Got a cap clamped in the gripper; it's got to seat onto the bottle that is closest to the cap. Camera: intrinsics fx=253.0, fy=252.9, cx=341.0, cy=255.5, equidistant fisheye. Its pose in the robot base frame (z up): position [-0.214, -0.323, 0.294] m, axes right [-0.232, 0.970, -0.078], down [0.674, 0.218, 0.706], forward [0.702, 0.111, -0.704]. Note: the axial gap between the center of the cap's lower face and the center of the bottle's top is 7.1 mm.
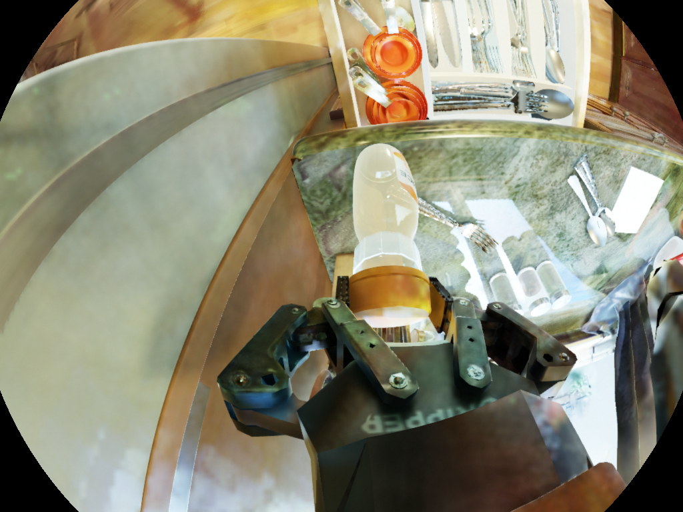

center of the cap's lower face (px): [387, 283]
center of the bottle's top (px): [387, 277]
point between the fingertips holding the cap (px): [385, 287]
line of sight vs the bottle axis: 50 deg
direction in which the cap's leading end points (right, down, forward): [0.03, -0.87, 0.49]
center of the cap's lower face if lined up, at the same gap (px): [387, 285]
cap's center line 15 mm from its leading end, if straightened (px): [388, 302]
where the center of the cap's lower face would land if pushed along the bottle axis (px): [387, 275]
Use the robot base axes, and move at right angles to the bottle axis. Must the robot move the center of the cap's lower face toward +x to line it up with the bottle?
yes
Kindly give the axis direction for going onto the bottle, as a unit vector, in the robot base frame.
[0.00, 0.00, -1.00]
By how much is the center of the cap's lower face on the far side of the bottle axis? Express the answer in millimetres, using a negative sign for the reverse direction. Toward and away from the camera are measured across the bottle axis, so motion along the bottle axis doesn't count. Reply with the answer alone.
-3
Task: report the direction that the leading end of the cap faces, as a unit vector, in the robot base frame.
[-0.25, -0.11, -0.96]
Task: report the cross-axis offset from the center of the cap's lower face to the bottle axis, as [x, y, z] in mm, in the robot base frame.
[2.3, 1.1, 0.0]
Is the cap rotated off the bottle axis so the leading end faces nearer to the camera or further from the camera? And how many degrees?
nearer, 16 deg
